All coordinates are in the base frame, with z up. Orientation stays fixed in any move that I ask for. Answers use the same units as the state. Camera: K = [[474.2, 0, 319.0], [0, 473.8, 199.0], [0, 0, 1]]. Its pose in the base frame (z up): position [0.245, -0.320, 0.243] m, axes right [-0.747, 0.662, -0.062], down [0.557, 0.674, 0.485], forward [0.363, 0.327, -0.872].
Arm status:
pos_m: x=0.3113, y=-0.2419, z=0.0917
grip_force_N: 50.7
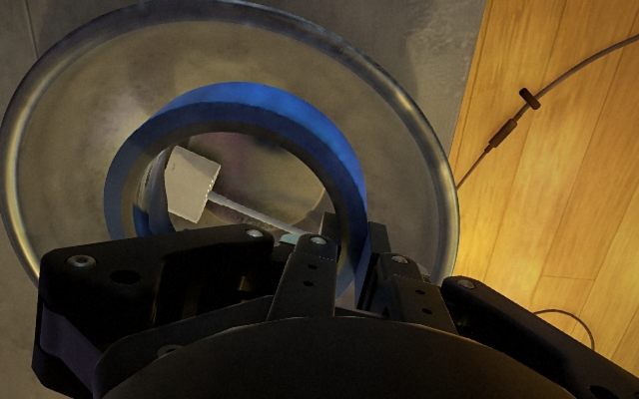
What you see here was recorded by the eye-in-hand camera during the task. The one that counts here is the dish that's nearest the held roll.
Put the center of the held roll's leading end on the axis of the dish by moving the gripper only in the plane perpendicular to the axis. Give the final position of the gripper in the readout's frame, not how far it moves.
x=0.3361, y=-0.2319, z=0.0917
